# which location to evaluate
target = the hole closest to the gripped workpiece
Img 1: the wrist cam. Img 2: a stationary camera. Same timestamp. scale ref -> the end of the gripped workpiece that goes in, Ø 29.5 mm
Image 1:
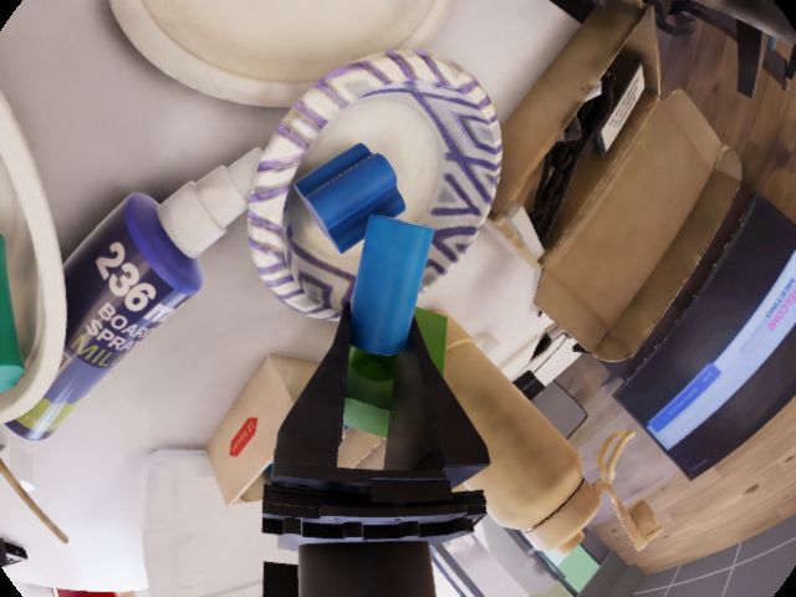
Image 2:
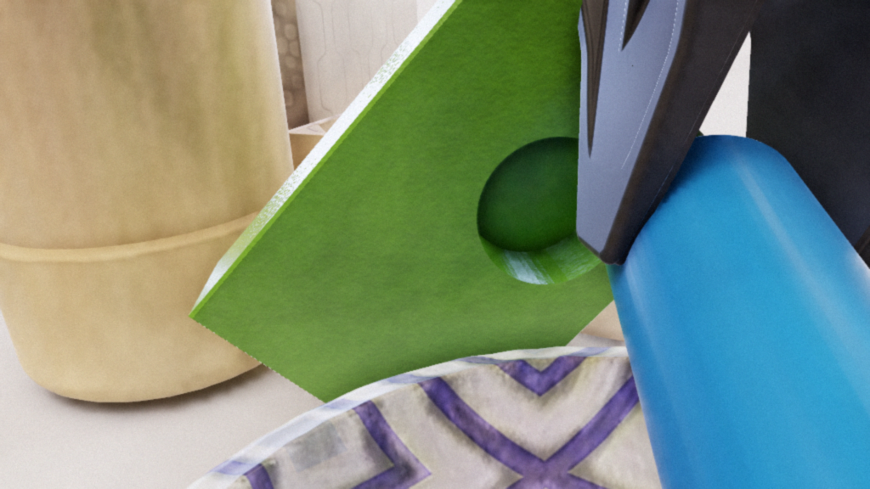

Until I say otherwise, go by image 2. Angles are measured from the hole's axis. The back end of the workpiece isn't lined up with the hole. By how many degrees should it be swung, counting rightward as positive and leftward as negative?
+9°

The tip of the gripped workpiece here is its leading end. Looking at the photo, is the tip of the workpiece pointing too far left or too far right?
It's pointing too far right.

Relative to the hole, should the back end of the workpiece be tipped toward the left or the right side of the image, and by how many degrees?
Toward the right side, 9 degrees

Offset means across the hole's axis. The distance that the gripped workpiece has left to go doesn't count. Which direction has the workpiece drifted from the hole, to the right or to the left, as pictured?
It has drifted to the right.

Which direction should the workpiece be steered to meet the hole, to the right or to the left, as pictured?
It should be steered to the left.

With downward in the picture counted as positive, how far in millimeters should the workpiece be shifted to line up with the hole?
+8.6 mm

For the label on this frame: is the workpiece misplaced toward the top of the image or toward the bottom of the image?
Top

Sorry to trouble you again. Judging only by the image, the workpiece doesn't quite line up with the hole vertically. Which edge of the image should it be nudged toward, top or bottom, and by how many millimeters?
Bottom, 8.6 mm

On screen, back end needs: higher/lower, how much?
Higher, 18°
